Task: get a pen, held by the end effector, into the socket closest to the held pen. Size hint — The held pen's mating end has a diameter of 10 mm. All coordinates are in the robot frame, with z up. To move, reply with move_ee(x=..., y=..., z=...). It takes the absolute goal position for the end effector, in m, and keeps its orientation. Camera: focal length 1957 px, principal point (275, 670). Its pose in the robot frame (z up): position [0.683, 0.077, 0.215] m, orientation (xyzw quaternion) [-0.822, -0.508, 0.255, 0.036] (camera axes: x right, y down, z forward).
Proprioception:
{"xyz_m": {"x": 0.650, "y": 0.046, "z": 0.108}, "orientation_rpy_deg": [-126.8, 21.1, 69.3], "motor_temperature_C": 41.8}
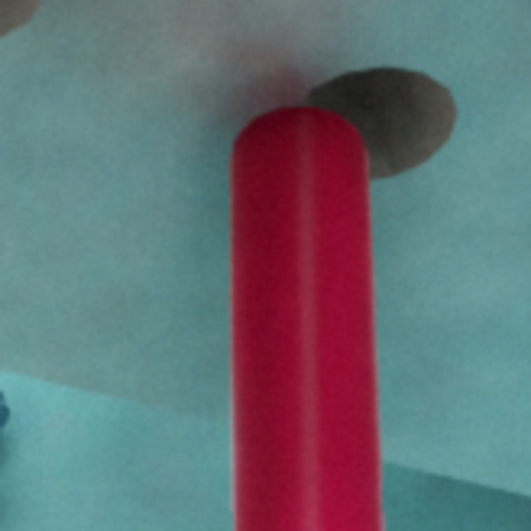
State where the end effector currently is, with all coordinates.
{"x": 0.650, "y": 0.046, "z": 0.108}
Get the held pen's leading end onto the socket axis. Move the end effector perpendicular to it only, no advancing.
move_ee(x=0.651, y=0.050, z=0.105)
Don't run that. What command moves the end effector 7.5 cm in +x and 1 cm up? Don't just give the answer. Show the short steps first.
Now at {"x": 0.650, "y": 0.046, "z": 0.108}
Move by {"x": 0.075, "y": 0.000, "z": 0.010}
x: 0.650 + 0.075 = 0.725
y: 0.046 + 0.000 = 0.046
z: 0.108 + 0.010 = 0.118
Answer: move_ee(x=0.725, y=0.046, z=0.118)
